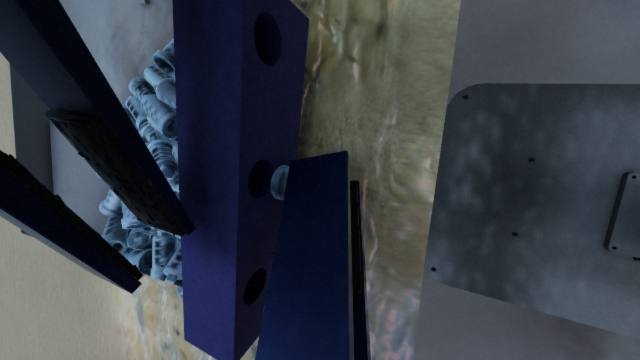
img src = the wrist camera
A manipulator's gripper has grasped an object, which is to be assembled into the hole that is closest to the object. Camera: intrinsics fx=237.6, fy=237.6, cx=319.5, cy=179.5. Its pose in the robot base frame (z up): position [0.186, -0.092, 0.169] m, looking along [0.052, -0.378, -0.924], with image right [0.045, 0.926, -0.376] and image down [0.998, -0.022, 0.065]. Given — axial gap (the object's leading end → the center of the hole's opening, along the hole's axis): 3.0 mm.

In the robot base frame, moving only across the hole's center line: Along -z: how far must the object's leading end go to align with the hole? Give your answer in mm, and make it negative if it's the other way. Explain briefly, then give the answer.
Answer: Move down in the image ≈ 0.9 mm, along [0.96, -0.22, 0.20]
Move farther from the camera ≈ -12.9 mm, along [0.19, -0.04, -0.98]
z: 0.9 × 0.2 + -12.9 × -0.98 = 12.8 mm
So: -12.8
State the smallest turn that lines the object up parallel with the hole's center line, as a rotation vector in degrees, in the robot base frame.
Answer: [-5, 1, -1]
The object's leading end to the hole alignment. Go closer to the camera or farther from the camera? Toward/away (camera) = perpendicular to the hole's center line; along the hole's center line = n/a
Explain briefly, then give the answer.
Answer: Leading end at (281, 182), hole at (261, 179)
Gap along the axis ≈ 3.0 mm
Pushed straight in, it lands at (276, 180)
Its miss has a component of 14.5 px farther from the camera
Scale that way ≈ 1.13 px/mm
Offset = 14.5 / 1.13 = 12.8 mm
So: Closer
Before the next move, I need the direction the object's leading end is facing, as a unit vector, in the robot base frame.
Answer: [-0.19, -0.98, -0.09]
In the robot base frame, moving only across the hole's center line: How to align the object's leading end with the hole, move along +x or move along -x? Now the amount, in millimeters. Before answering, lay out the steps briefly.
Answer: Move down in the image ≈ 0.9 mm, along [0.96, -0.22, 0.20]
Move farther from the camera ≈ -12.9 mm, along [0.19, -0.04, -0.98]
x: 0.9 × 0.96 + -12.9 × 0.19 = -1.6 mm
So: 1.6 mm -x
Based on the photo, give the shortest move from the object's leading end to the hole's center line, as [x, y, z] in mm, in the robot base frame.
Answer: [-1.6, 0.4, 12.8]
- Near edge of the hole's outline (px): (248, 176)
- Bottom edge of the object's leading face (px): (277, 198)
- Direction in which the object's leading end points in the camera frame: [-0.88, -0.18, 0.44]
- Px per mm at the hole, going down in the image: 2.2
